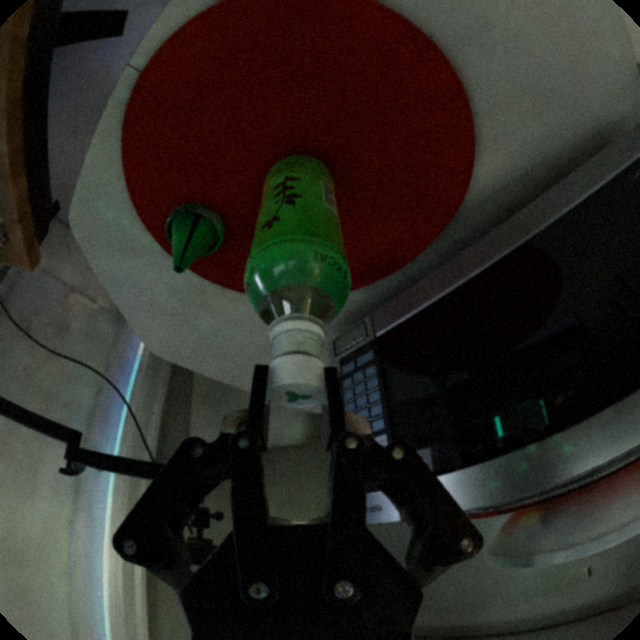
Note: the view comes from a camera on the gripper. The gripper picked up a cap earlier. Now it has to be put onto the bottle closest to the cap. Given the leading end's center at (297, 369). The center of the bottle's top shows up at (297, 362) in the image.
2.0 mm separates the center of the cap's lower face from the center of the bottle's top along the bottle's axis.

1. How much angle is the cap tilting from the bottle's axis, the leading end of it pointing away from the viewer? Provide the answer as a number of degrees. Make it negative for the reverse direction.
2
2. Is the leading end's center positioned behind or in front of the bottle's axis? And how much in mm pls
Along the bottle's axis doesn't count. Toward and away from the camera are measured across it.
3.2 mm behind
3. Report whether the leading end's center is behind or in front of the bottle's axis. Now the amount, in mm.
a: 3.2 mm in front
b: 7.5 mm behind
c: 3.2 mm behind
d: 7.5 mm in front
c
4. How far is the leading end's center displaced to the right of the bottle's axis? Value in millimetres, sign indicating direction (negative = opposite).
-0.2
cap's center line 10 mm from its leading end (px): (297, 385)
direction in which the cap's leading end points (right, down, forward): [-0.04, -0.77, 0.64]
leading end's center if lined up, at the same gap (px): (297, 366)
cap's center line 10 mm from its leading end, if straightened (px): (297, 386)
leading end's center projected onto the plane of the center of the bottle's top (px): (297, 365)
